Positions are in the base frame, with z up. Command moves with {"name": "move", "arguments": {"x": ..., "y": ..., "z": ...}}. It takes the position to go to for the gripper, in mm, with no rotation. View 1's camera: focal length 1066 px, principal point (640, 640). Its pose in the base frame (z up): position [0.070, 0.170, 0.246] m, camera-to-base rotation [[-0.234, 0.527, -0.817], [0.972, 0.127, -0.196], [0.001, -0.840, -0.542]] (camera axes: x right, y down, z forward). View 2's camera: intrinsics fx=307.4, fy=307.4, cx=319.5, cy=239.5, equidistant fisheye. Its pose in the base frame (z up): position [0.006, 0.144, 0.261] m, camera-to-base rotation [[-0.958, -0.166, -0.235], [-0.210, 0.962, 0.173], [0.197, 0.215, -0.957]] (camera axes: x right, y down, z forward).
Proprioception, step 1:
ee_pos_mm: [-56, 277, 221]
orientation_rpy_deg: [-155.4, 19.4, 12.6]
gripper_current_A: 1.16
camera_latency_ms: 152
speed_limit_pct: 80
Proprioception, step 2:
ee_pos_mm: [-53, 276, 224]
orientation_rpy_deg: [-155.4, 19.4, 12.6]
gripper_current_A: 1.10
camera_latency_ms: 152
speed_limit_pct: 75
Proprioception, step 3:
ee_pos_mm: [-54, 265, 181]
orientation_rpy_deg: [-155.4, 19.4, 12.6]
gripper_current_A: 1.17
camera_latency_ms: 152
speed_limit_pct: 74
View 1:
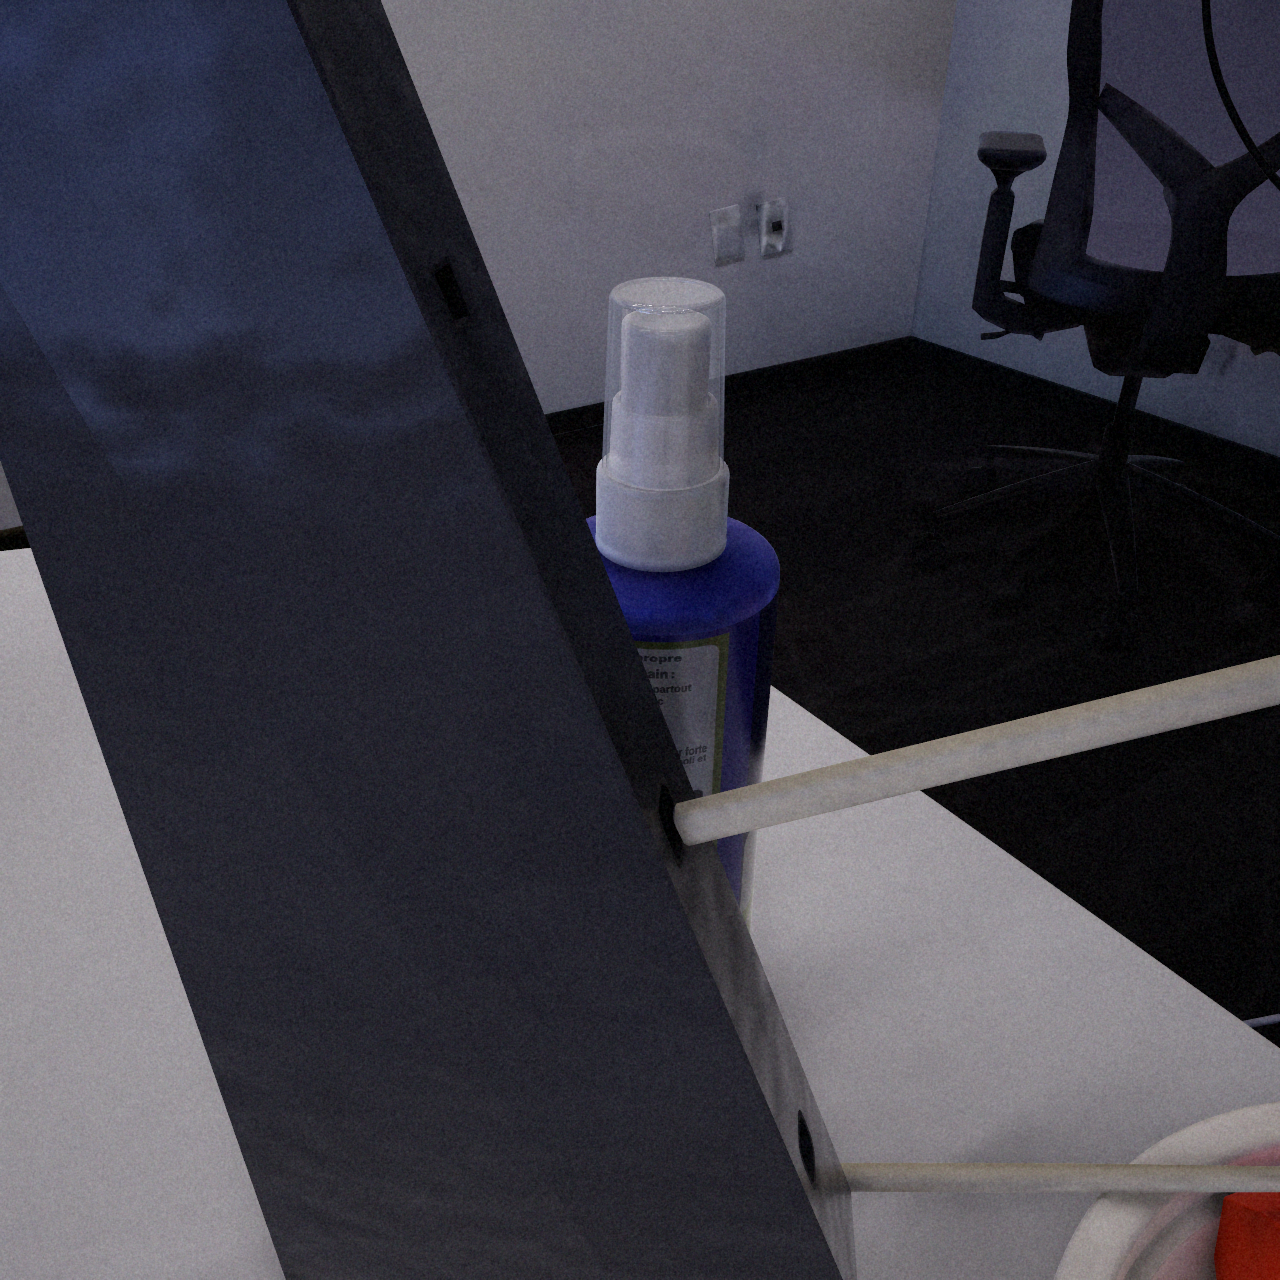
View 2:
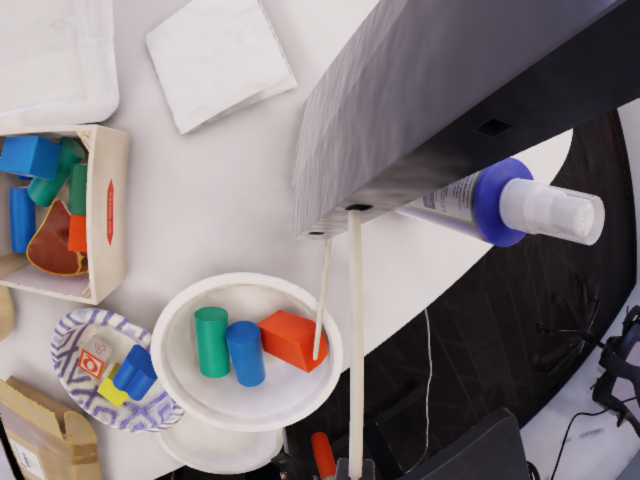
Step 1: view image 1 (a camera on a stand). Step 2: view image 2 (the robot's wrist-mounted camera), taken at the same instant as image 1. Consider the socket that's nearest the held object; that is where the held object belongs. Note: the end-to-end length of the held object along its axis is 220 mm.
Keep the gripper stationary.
{"name": "move", "arguments": {"x": -54, "y": 265, "z": 181}}
